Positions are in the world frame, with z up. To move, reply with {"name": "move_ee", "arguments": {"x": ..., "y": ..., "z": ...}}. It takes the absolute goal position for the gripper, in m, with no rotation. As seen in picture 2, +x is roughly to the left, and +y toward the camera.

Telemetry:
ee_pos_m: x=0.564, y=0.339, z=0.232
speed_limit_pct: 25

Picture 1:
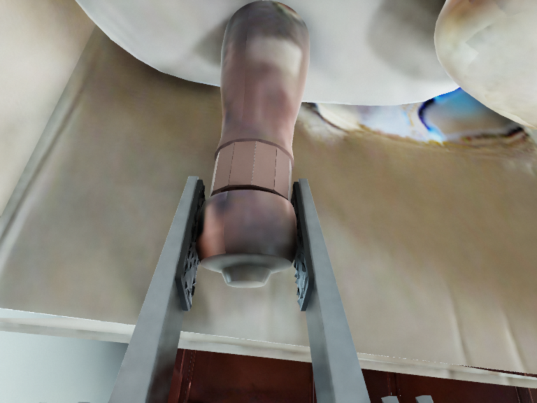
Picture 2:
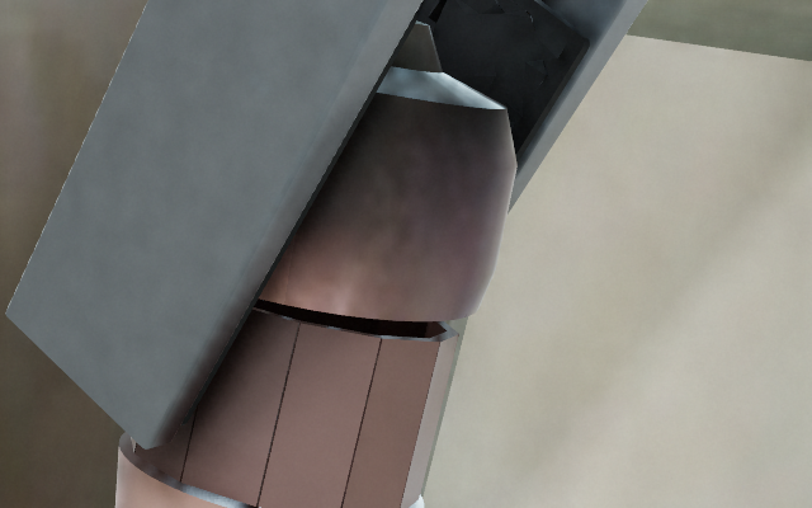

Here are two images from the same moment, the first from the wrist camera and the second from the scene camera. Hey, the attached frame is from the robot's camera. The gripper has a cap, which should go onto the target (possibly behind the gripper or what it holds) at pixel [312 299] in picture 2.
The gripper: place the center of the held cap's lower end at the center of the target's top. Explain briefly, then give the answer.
Now at x=0.564, y=0.339, z=0.232
Move by x=0.000, y=0.001, z=-0.003
x: 0.564 + 0.000 = 0.564
y: 0.339 + 0.001 = 0.340
z: 0.232 - 0.003 = 0.229
=> {"name": "move_ee", "arguments": {"x": 0.564, "y": 0.340, "z": 0.229}}
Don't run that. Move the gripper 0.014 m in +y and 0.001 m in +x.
{"name": "move_ee", "arguments": {"x": 0.565, "y": 0.353, "z": 0.232}}
